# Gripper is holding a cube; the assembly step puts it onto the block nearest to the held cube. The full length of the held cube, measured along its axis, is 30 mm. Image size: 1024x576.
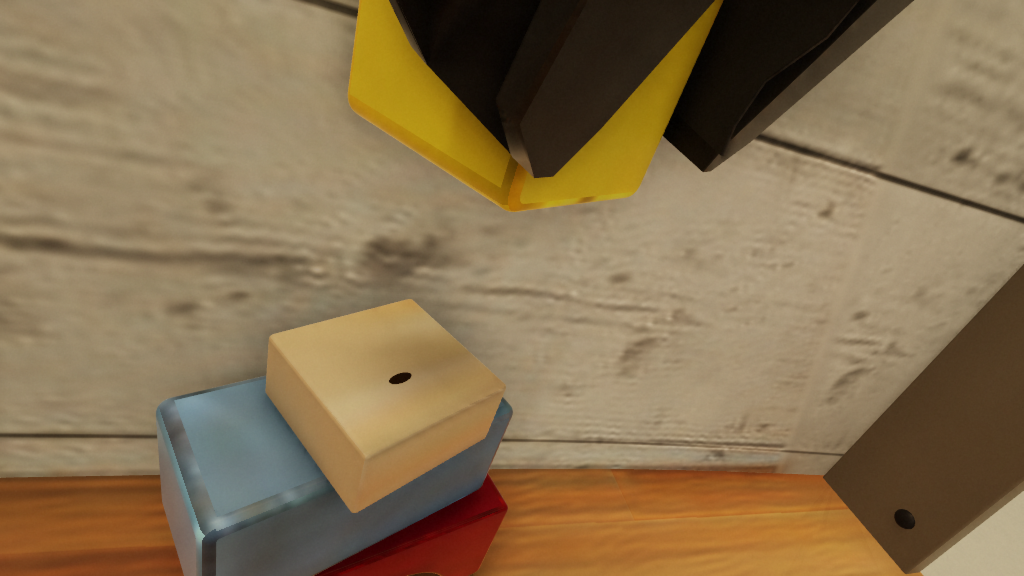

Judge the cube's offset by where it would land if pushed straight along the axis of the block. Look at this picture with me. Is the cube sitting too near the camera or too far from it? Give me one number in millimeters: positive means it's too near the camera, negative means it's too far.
+2 mm
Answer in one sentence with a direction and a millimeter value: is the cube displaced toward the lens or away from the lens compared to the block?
It is displaced 2 mm toward the lens.
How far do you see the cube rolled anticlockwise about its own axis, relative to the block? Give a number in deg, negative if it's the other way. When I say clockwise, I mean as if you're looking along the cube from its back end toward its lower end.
1
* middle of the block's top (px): (393, 360)
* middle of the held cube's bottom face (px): (496, 158)
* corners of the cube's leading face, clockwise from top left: (341, 111), (492, 122), (636, 200), (504, 219)
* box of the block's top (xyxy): [266, 295, 510, 458]
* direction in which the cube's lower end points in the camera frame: [-0.30, 0.83, 0.48]
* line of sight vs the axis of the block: 49 degrees
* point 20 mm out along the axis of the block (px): (417, 262)
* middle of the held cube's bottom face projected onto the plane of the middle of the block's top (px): (431, 376)
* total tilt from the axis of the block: 1 degree
